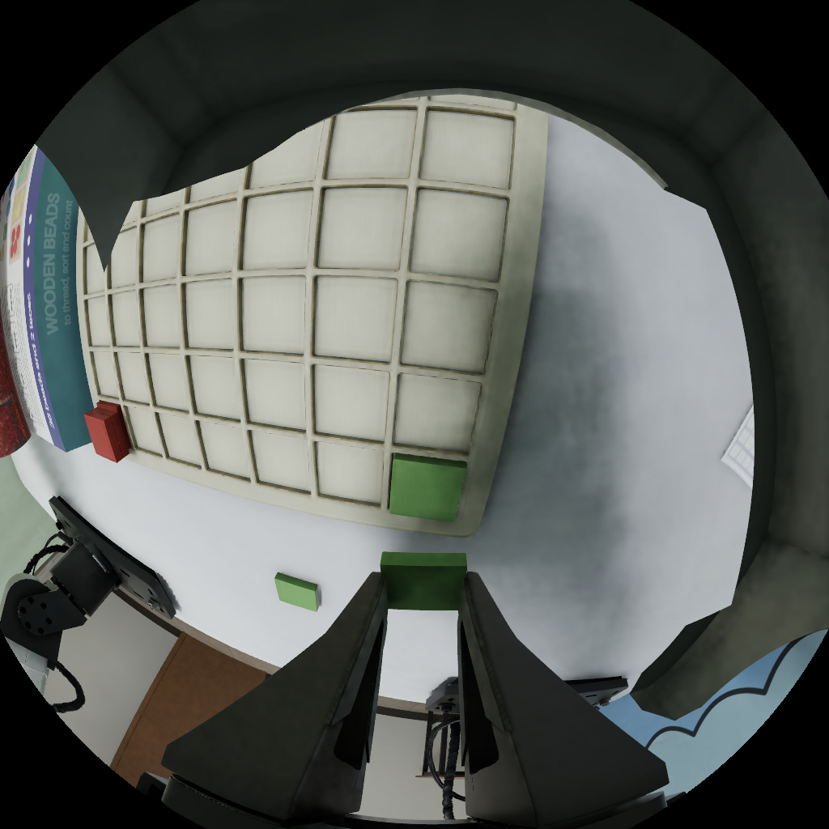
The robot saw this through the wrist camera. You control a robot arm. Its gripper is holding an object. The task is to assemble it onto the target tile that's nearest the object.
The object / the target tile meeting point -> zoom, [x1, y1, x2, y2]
[320, 420, 570, 670]
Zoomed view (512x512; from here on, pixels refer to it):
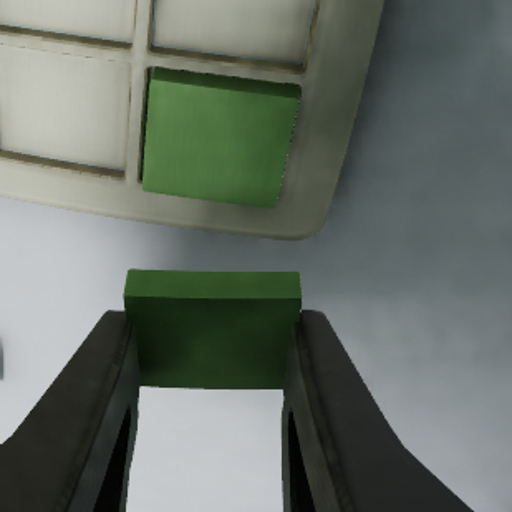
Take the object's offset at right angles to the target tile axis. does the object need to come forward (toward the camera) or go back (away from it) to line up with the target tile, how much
forward, 14.4 mm
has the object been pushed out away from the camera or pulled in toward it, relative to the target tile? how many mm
pushed out away from the camera, 14.4 mm
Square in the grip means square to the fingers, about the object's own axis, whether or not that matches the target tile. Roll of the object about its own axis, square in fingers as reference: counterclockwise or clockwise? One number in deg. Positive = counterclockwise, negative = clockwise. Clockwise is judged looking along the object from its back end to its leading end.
1
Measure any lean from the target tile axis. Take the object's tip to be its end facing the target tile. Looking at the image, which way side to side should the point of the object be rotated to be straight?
Right
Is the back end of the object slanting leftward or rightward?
It slants rightward.
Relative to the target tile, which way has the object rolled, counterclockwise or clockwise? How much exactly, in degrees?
6° counterclockwise
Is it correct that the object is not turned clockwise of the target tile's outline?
Yes
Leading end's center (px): (213, 321)
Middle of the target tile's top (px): (216, 149)
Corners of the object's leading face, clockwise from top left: (126, 267), (300, 270), (286, 364), (139, 361)
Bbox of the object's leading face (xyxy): [126, 267, 300, 364]
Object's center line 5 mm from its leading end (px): (212, 347)
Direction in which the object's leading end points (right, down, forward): [0.05, -0.40, 0.91]
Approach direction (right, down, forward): [0.10, -0.40, 0.91]
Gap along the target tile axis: 26.6 mm
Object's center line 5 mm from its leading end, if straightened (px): (210, 346)
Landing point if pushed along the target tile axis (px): (224, 210)
